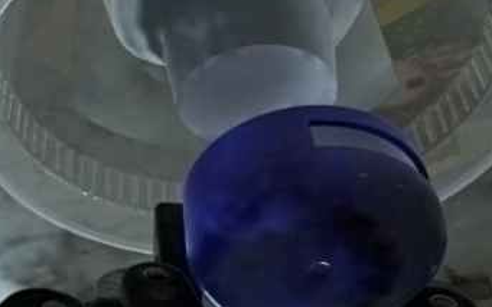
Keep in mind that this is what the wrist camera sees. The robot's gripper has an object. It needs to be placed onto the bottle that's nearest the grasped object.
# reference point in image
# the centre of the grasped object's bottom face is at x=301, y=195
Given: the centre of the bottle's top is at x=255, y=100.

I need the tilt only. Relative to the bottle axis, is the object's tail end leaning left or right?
Right
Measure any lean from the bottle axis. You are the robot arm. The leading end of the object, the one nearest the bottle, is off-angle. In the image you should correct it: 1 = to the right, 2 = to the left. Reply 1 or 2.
1
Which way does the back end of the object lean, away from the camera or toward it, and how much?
Toward the camera, 10.6 degrees.
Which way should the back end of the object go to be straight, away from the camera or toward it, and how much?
Away from the camera, 10.6 degrees.
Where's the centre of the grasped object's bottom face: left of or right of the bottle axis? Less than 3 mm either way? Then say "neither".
Right
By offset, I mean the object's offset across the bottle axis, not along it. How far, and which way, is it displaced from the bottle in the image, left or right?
5.0 mm right
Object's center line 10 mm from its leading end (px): x=312, y=241
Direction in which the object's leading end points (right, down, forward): [0.01, -0.61, 0.79]
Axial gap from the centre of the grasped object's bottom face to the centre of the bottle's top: 22.2 mm
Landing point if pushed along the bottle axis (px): x=281, y=95
